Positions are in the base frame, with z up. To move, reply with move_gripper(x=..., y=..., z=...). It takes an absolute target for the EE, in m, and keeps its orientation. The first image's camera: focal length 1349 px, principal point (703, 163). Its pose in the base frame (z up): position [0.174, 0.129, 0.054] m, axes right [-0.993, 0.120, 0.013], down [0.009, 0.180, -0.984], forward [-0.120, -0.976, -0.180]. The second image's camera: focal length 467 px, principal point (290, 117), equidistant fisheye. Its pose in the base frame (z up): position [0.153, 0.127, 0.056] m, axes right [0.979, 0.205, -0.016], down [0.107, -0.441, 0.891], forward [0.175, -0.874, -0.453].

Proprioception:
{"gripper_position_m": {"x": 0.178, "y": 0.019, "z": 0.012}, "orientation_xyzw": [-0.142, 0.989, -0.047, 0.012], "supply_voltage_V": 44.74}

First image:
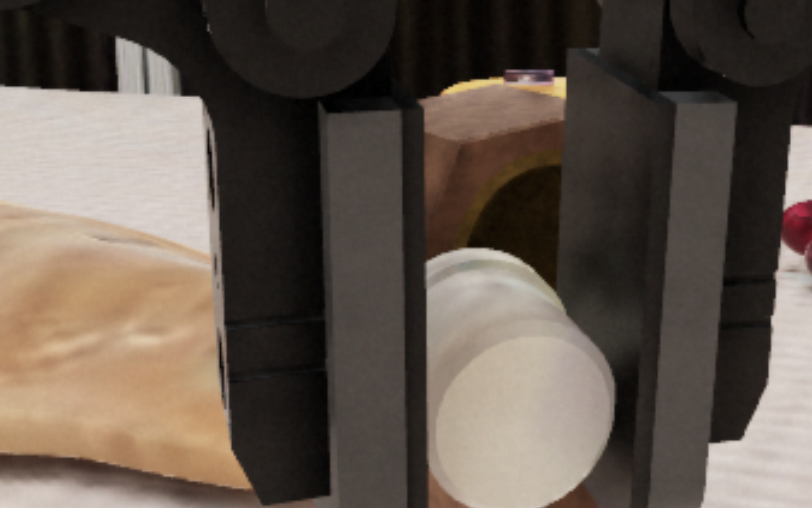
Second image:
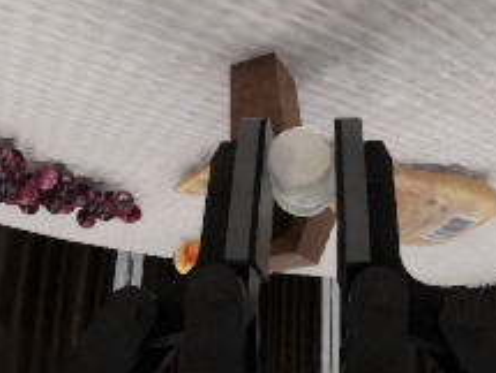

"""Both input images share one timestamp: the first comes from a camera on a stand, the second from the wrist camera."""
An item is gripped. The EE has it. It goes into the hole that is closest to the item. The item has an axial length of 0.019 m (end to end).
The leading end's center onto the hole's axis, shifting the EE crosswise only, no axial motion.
move_gripper(x=0.162, y=0.009, z=0.013)
